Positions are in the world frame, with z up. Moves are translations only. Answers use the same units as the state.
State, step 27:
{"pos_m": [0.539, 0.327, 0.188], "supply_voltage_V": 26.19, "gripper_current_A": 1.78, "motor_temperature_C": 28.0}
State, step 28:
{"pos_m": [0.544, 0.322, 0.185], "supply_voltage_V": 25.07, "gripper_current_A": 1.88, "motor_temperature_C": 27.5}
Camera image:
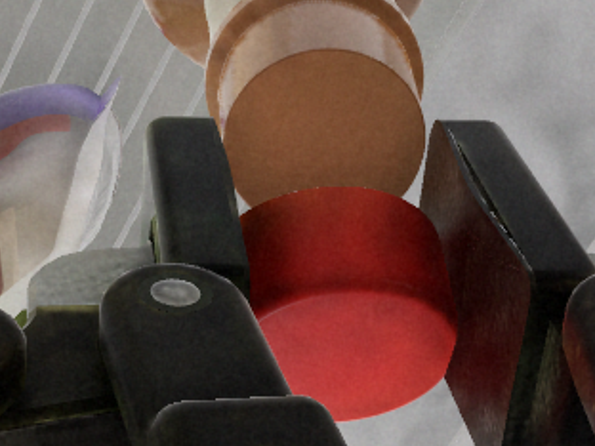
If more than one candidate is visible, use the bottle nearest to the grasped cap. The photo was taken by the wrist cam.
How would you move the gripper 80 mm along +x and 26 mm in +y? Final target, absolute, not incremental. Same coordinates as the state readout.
[0.624, 0.348, 0.185]
